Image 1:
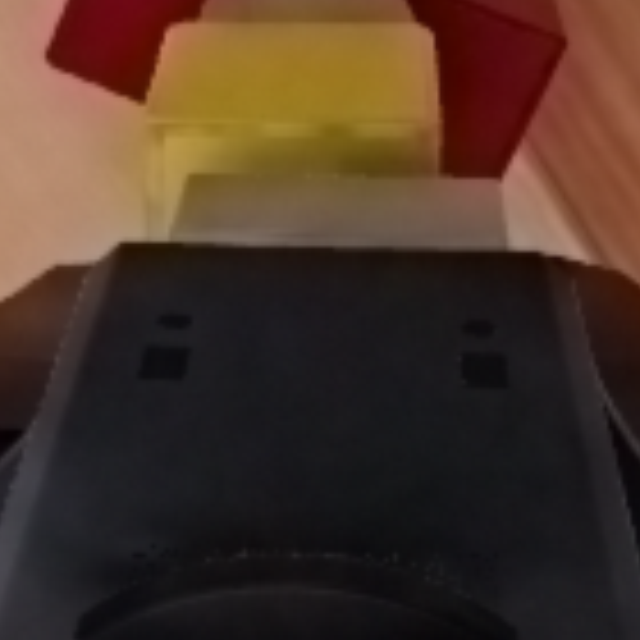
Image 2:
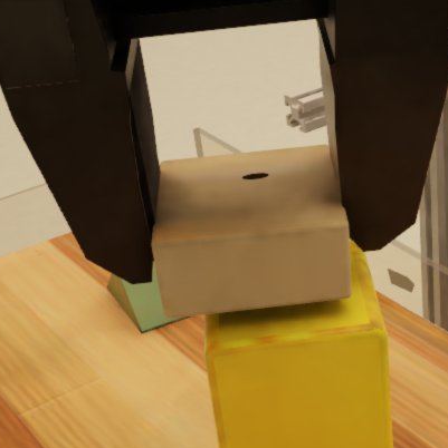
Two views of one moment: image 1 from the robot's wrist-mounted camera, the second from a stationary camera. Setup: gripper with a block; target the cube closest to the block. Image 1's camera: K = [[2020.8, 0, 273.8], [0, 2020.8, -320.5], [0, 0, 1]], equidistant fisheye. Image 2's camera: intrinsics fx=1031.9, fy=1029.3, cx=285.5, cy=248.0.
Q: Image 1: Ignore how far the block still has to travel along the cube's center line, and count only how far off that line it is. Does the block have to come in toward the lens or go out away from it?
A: in

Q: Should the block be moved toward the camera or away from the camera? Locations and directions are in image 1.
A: toward the camera

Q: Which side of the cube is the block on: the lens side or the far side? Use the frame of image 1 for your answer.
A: the far side

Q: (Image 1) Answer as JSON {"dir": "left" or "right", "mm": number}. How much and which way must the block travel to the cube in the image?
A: {"dir": "left", "mm": 5.2}
